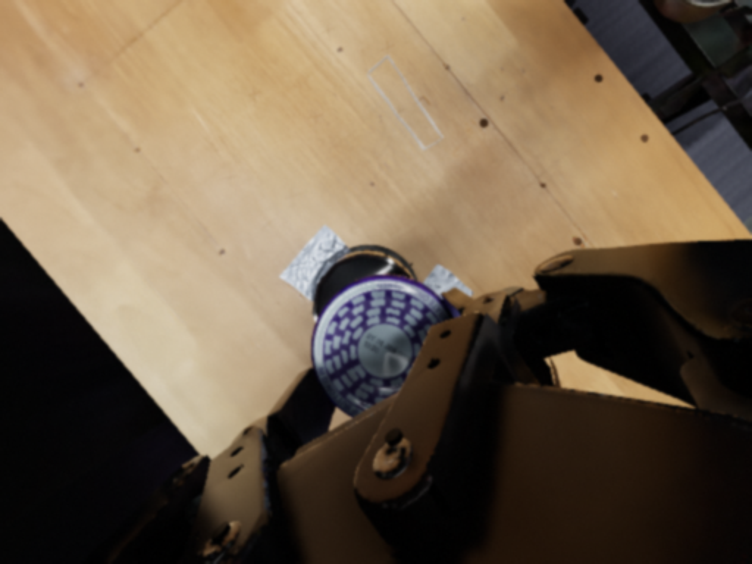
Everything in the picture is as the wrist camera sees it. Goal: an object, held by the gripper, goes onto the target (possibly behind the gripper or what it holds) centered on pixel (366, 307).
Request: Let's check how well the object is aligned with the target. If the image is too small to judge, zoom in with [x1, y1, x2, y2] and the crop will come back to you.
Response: [240, 190, 530, 480]
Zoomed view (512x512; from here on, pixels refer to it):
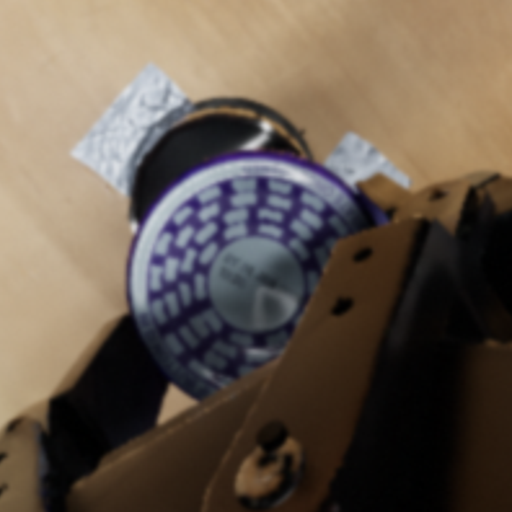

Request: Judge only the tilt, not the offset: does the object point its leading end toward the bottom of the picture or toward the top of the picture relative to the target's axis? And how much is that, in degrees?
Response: 1° up

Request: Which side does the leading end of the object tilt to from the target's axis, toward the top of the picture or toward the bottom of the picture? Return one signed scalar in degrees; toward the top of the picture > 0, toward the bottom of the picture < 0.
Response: 1

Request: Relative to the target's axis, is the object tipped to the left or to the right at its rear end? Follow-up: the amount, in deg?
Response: 7° left

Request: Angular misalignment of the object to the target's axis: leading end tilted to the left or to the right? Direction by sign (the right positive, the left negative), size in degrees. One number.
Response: 7

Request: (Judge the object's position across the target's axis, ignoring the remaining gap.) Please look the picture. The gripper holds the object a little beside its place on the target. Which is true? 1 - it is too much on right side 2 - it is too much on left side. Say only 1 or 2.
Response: 1

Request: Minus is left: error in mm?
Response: 9 mm

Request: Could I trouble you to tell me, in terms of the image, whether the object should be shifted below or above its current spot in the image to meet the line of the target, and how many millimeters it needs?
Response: Above, 16 mm

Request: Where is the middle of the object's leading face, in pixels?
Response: [257, 277]

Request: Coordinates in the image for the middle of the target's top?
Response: [223, 207]

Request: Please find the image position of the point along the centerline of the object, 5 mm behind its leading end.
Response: [256, 282]

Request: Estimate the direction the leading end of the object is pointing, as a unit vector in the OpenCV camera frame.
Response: [0.09, -0.02, 1.00]

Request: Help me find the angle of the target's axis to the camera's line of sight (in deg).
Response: 5

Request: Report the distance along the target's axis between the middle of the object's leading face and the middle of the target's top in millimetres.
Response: Can't tell exactly when looking along the axis: roughly 17 to 34 mm. A side view would settle it.

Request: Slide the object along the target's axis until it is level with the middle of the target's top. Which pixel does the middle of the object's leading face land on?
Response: [252, 257]

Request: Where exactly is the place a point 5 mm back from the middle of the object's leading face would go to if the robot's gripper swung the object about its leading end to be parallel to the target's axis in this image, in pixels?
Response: [258, 281]

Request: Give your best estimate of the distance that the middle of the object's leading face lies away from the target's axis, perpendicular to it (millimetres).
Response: 18
